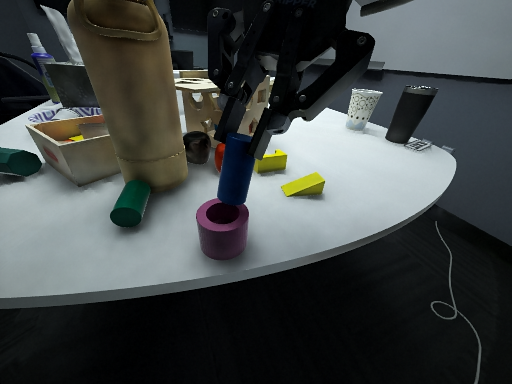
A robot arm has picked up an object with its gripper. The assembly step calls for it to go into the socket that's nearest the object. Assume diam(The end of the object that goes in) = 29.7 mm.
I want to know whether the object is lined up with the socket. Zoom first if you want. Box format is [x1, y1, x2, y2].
[170, 110, 310, 250]
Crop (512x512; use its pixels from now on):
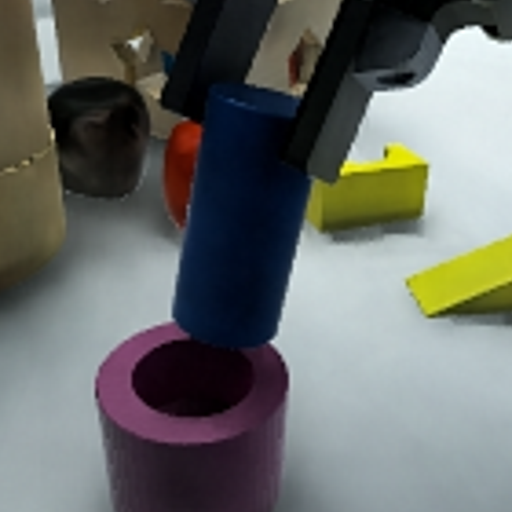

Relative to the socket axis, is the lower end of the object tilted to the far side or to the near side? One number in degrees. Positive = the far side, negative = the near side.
-7

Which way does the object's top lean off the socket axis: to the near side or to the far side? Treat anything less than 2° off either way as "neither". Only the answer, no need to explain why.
far side

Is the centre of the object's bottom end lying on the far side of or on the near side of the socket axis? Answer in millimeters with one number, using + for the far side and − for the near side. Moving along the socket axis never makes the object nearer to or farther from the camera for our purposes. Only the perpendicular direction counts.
5.7

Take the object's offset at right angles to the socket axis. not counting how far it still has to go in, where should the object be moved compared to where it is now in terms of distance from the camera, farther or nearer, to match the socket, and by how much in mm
nearer, 5.7 mm

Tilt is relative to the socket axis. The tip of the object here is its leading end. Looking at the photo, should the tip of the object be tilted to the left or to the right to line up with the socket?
To the right.

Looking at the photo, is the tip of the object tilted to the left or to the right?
To the left.

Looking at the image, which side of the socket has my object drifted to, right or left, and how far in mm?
Right, 8.6 mm

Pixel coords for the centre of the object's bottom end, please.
(224, 322)

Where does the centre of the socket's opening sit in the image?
(194, 375)

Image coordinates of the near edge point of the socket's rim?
(193, 418)

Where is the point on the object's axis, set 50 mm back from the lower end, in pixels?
(262, 145)

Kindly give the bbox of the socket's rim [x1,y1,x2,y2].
[131, 337, 254, 417]

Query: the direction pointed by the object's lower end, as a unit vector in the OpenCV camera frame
[-0.24, 0.87, 0.42]

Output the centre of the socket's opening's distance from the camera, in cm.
19.8 cm

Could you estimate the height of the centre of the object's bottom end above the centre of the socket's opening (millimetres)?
13.7 mm

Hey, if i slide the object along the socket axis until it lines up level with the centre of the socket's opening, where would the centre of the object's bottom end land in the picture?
(224, 360)

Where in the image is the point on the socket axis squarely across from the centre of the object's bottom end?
(192, 335)
